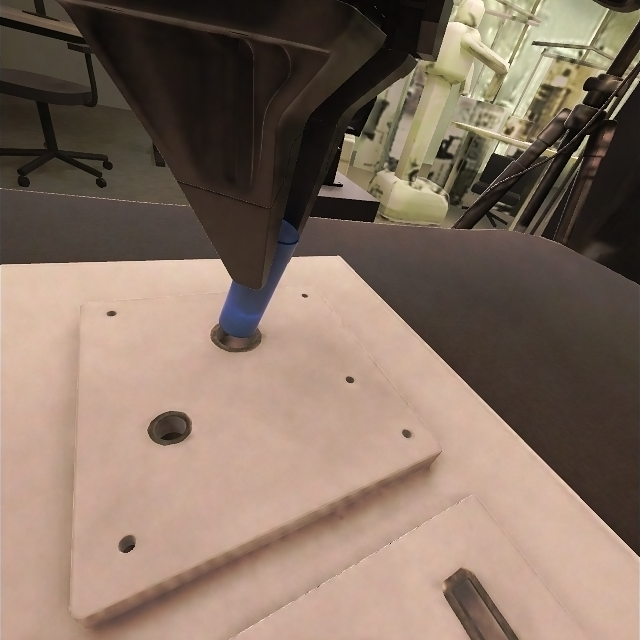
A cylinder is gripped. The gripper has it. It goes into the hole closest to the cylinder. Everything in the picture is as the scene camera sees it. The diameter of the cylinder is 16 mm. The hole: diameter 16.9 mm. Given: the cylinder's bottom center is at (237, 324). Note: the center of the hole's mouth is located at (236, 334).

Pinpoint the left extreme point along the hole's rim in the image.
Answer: (216, 332)

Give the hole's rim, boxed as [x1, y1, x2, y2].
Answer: [216, 322, 256, 348]

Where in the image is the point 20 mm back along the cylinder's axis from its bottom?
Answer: (251, 290)

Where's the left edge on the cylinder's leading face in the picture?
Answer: (218, 319)

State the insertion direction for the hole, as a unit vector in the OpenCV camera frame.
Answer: [-0.23, 0.78, 0.59]

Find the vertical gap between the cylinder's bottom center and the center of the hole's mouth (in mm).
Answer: 6.0 mm

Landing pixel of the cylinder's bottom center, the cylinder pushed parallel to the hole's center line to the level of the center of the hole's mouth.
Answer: (236, 334)

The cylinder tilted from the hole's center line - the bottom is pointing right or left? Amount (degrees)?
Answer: left, 11°

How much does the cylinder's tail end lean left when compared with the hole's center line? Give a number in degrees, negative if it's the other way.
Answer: -11

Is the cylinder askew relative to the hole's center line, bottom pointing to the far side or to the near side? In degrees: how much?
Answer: far side, 8°

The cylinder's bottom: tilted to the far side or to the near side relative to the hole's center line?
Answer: far side

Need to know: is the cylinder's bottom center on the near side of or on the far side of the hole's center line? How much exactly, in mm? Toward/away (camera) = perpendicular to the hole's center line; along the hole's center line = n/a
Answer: 0.0 mm

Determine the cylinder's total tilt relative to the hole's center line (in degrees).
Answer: 14°
